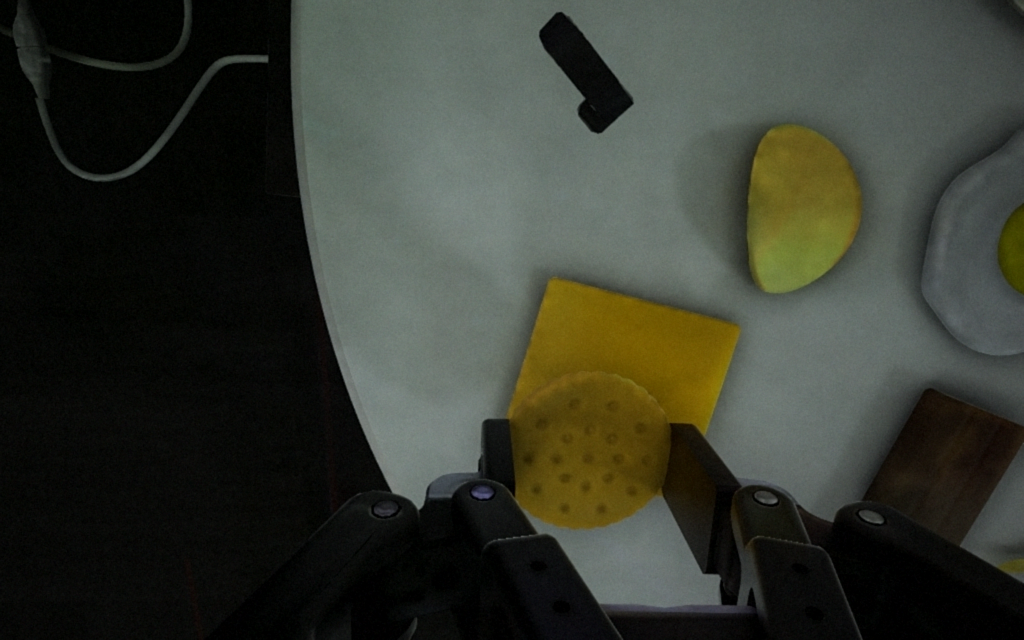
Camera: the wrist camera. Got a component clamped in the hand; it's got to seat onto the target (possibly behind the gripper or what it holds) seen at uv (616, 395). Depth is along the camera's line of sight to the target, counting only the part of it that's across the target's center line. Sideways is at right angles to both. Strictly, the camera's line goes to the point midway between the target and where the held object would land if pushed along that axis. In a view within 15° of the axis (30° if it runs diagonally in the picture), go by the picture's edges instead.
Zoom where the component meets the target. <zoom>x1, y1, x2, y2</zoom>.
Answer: <zoom>310, 130, 810, 630</zoom>
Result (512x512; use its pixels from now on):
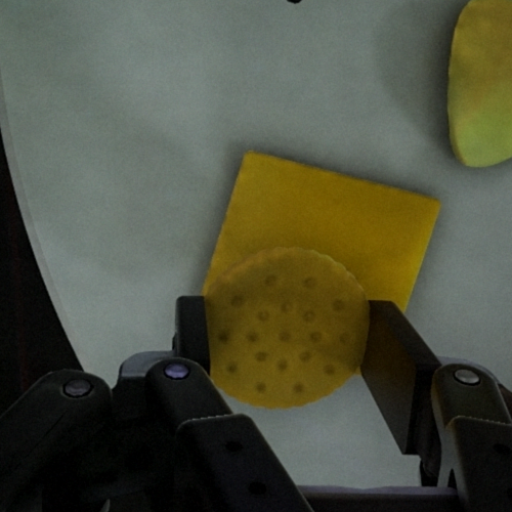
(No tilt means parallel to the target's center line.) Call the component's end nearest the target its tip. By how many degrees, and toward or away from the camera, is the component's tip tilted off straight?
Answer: 7 degrees, toward the camera.
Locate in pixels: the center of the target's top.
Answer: [313, 271]
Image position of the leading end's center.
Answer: [281, 327]
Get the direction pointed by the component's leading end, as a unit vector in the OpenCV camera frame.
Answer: [-0.04, -0.35, 0.94]
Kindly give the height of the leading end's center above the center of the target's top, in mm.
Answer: 31.1 mm
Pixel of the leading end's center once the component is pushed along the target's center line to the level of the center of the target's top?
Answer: [268, 285]
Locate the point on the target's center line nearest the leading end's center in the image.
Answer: [334, 311]
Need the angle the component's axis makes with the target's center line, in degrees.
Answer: 8 degrees
